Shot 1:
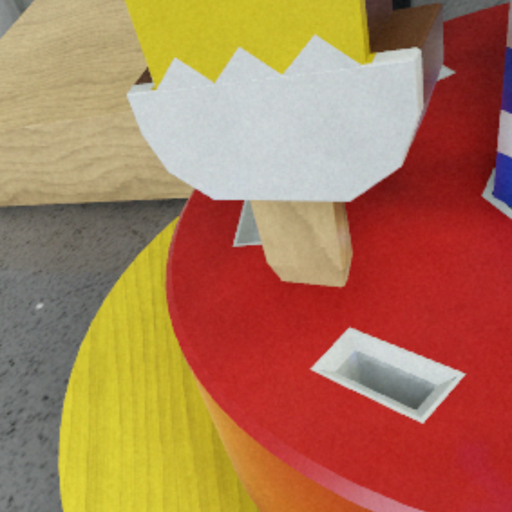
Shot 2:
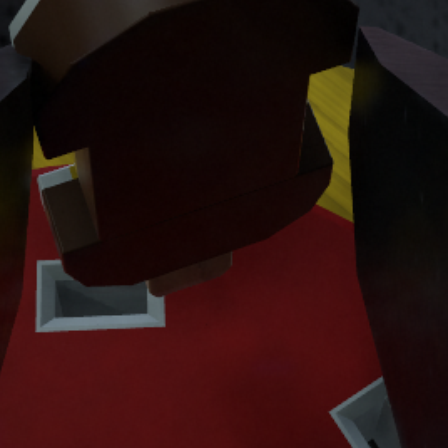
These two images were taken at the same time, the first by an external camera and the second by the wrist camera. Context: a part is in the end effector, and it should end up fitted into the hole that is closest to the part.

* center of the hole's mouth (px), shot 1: (383, 371)
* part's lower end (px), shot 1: (313, 281)
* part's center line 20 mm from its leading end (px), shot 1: (283, 145)
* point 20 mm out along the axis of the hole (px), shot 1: (370, 250)
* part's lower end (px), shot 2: (187, 281)
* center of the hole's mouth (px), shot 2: (100, 293)
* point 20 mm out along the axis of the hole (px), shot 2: (90, 229)
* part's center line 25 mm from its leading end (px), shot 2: (186, 190)
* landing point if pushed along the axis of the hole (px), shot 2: (188, 309)
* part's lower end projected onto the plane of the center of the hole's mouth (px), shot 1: (322, 329)
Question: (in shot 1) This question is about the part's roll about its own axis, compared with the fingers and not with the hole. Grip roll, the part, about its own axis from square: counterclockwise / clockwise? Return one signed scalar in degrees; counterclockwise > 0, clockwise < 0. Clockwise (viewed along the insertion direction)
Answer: 20
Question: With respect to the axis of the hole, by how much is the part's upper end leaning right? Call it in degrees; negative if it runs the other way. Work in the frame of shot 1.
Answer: -1
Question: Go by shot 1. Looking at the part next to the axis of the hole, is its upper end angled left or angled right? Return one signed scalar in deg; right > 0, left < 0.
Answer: -1
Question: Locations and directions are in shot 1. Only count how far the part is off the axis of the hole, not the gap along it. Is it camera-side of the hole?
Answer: No.
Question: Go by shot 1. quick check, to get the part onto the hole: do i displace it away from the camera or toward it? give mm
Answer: toward the camera, 7.8 mm
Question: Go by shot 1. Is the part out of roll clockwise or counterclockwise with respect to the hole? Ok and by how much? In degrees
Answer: 17° counterclockwise
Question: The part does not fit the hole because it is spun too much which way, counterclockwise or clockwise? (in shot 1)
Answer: counterclockwise
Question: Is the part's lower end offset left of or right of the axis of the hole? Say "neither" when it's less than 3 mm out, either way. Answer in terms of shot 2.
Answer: right
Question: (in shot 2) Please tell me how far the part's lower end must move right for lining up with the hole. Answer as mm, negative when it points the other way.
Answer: -9.4
